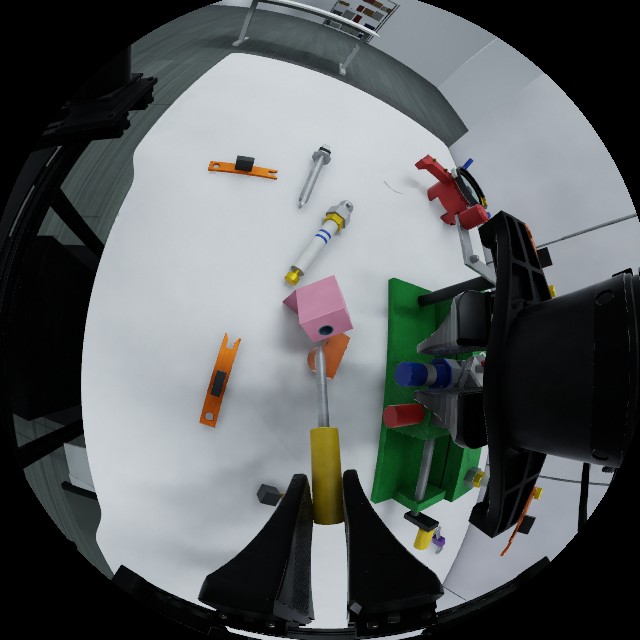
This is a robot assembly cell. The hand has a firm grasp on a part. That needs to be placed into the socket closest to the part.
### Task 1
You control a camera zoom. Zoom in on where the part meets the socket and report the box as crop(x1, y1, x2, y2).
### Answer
crop(270, 320, 370, 420)
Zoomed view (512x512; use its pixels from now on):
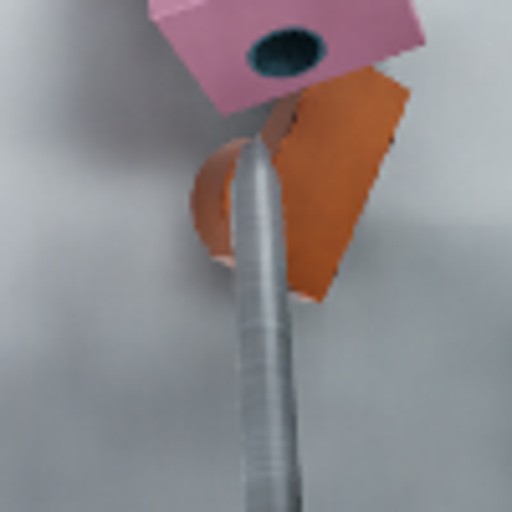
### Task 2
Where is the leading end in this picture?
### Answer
(253, 143)
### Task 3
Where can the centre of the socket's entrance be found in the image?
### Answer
(286, 53)
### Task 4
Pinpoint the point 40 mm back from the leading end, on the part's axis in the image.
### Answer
(270, 462)
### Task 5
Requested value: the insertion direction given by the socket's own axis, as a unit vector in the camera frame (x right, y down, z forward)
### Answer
[-0.14, -0.73, 0.66]
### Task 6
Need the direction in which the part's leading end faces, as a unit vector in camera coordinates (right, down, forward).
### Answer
[-0.05, -0.79, 0.62]
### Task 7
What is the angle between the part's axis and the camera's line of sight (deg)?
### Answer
59 degrees
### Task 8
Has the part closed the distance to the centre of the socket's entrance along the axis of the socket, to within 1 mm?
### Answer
no
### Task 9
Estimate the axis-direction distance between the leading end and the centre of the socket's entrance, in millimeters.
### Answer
9.3 mm
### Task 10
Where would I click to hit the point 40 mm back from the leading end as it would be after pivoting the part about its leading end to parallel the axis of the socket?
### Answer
(307, 451)
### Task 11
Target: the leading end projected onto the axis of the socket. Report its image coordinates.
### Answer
(299, 113)
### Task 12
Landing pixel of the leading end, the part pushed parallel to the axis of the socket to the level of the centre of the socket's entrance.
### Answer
(243, 83)
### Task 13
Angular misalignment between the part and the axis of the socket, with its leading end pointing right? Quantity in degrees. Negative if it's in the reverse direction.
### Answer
6
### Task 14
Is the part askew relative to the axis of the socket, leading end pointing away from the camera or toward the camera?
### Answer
toward
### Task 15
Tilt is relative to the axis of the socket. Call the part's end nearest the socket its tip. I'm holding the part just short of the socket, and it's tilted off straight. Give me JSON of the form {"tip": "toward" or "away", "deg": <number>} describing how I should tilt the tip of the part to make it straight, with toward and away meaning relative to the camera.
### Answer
{"tip": "away", "deg": 3}
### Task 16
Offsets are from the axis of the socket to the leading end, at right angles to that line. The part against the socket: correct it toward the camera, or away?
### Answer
toward the camera
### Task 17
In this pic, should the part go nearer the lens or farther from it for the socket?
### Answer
Nearer
